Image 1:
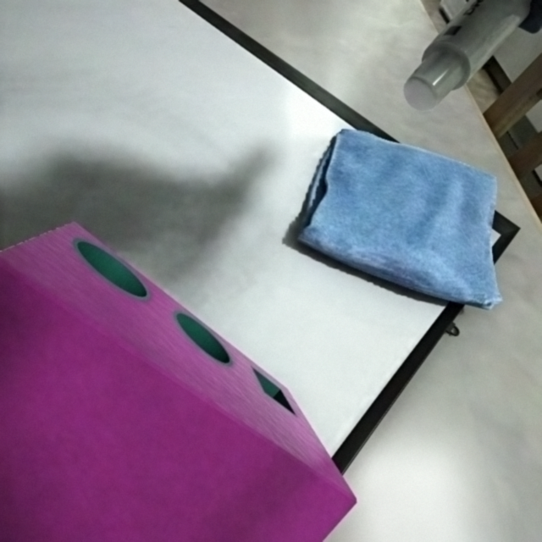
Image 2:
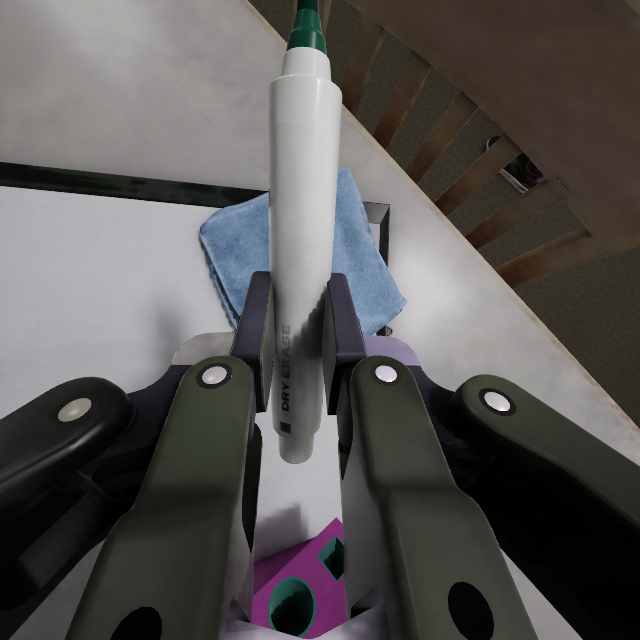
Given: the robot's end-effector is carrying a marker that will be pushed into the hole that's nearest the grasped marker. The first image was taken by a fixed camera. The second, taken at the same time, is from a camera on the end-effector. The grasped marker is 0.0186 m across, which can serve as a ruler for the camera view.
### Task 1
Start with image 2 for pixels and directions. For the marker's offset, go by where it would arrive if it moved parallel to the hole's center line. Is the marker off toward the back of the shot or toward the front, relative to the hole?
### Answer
Toward the front

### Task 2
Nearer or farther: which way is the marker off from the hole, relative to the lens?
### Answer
Nearer

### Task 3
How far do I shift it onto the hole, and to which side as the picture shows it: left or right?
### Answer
3 mm to the right

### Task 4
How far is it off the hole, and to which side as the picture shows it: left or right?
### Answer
3 mm to the left

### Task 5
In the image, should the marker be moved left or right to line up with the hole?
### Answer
Right
